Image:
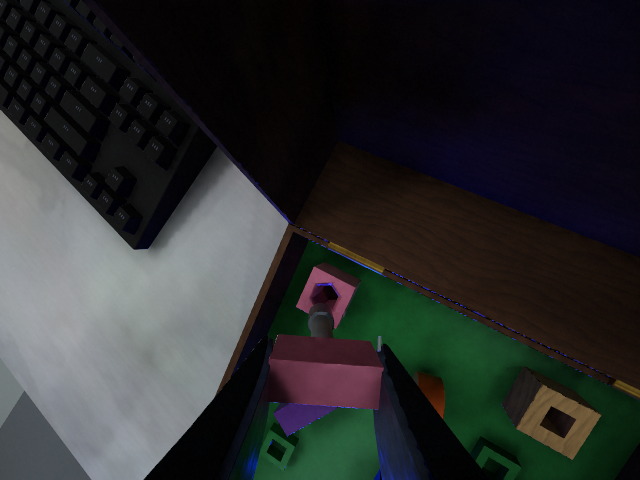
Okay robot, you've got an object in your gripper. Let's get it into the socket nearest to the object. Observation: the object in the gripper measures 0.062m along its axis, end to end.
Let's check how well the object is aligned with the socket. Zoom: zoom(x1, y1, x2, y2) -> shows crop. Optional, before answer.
zoom(250, 250, 370, 370)
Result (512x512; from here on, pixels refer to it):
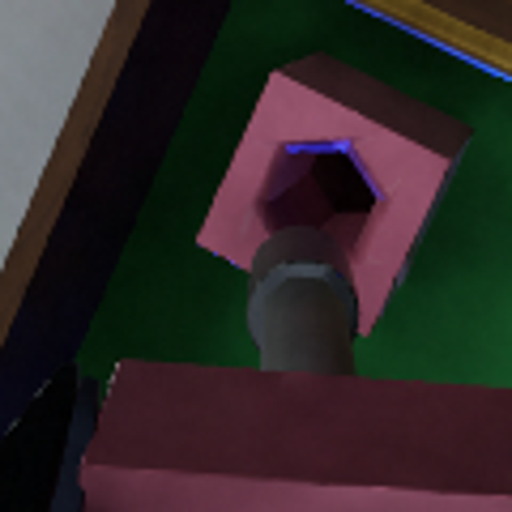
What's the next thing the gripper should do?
Tilt the object's tail end 16 deg to the left, pivoting on its leading end. Shift the object 3.5 mm to the left and 2.8 mm toward the top of the picture. Then guide it straight in.
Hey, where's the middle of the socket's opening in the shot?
(319, 203)
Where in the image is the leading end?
(300, 275)
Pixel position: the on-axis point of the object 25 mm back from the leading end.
(305, 356)
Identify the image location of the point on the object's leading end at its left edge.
(249, 275)
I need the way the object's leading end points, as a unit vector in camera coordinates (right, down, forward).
[-0.02, -0.03, 1.00]
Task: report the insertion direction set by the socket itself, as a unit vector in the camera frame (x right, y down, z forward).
[0.26, -0.02, 0.97]
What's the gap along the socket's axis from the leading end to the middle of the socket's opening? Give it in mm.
22.7 mm
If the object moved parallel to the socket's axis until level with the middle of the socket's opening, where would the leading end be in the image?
(345, 226)
